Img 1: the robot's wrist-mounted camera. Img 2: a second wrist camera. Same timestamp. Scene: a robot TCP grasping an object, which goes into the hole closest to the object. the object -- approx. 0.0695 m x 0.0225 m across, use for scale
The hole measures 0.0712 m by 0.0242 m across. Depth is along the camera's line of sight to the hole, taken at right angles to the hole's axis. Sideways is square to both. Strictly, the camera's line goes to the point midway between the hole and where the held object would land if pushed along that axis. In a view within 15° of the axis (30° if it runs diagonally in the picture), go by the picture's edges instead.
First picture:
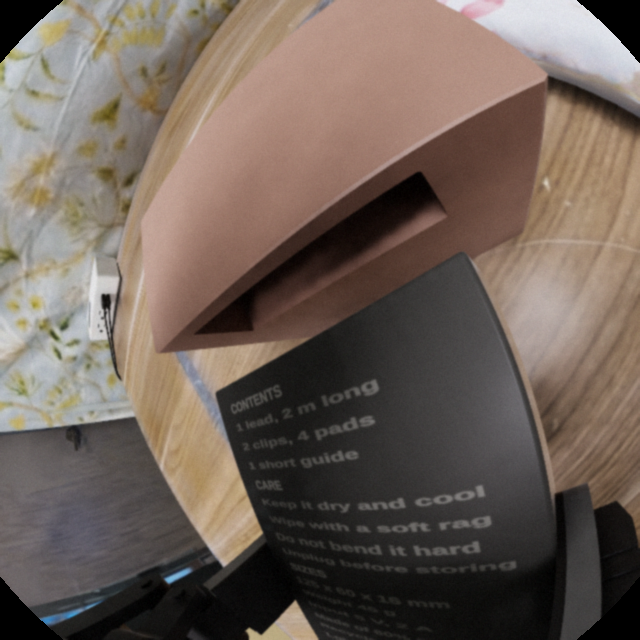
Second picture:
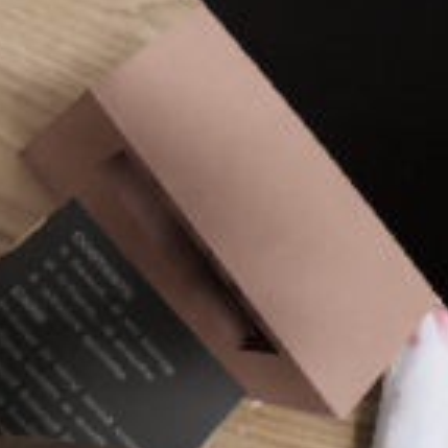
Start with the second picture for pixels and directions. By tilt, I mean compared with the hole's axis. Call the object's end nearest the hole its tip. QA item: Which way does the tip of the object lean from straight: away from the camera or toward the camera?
The tip leans 3° away from the camera.

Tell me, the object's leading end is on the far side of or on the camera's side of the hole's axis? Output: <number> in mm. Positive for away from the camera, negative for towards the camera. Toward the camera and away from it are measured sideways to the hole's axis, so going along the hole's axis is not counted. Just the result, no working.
-1.5

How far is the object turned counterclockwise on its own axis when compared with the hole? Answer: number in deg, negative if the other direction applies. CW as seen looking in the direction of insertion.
3

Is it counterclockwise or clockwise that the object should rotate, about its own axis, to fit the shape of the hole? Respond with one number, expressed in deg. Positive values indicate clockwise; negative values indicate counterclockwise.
3

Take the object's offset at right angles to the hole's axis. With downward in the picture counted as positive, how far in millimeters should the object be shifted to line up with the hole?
-1.6 mm

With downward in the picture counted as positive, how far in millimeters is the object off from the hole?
+1.6 mm

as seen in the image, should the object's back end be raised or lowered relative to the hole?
it should be raised.

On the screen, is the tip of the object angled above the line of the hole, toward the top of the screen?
Yes

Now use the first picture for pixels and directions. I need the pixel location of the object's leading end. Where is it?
(328, 344)

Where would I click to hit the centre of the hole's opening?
(304, 278)

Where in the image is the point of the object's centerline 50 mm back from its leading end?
(398, 545)

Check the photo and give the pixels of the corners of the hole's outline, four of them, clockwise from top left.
(192, 334), (420, 170), (448, 216), (253, 330)

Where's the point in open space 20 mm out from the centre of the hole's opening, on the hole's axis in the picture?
(333, 357)

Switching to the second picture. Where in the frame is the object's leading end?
(147, 302)

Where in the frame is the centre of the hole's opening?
(185, 259)

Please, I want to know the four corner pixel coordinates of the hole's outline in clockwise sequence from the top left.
(94, 165), (123, 149), (280, 354), (237, 349)

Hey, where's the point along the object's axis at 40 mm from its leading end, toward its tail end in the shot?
(41, 406)

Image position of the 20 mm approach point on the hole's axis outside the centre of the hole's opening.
(134, 305)

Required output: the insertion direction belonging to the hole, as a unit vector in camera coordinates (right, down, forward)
[0.72, -0.57, 0.41]

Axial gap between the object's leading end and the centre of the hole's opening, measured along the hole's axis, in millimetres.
17.1 mm

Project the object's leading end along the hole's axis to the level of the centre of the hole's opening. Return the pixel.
(191, 262)

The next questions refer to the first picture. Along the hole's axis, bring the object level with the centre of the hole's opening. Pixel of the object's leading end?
(303, 275)

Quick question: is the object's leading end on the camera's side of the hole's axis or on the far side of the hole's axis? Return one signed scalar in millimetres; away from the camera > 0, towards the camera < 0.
-2.2
